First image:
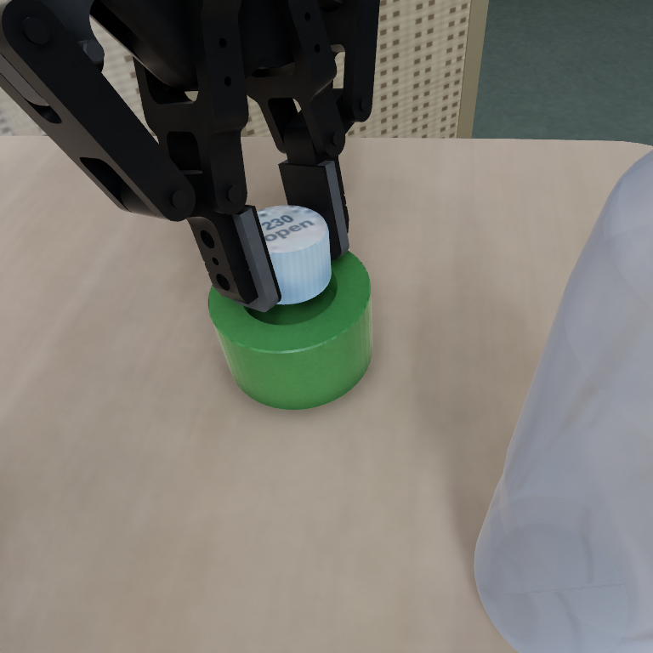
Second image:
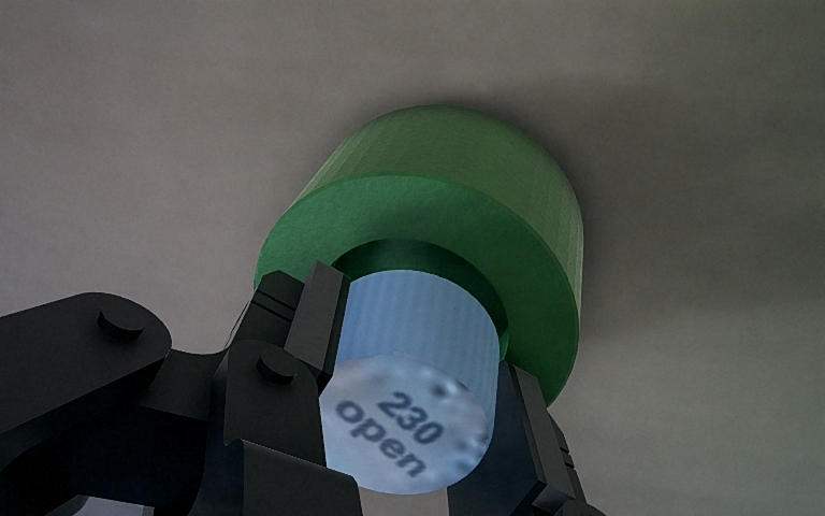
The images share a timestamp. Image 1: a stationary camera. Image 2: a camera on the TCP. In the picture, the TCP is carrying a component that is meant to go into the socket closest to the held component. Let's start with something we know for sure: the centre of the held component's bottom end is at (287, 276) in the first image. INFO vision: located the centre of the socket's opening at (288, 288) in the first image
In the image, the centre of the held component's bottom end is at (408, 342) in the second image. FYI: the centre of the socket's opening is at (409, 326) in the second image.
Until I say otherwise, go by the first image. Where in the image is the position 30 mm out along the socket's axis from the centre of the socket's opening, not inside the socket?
(276, 227)

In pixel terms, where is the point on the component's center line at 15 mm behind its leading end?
(284, 244)

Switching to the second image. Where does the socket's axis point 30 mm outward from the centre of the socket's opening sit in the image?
(368, 431)

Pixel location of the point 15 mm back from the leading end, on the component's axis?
(398, 398)

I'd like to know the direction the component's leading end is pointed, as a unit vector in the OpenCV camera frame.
[0.11, -0.54, 0.84]

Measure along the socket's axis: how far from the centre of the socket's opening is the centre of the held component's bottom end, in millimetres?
5.3 mm

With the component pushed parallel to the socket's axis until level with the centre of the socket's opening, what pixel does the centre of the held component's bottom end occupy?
(414, 326)

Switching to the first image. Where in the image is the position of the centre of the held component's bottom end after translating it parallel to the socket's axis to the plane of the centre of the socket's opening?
(289, 286)

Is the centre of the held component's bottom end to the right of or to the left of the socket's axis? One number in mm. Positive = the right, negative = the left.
+0.3

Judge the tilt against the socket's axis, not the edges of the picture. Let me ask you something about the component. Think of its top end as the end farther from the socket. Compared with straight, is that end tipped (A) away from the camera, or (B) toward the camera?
A

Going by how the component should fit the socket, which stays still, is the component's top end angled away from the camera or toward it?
The top end is angled 5 degrees away from the camera.

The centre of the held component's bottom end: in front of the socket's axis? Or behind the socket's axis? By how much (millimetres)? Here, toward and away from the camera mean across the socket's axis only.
0.9 mm behind

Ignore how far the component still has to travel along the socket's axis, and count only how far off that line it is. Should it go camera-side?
Yes.

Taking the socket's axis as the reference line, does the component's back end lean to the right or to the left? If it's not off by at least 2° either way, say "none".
Right

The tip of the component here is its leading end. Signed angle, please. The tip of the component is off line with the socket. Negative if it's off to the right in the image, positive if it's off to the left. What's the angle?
5°

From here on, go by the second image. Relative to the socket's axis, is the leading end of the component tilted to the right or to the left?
Left

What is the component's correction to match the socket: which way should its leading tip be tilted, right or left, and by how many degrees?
Right, 7 degrees
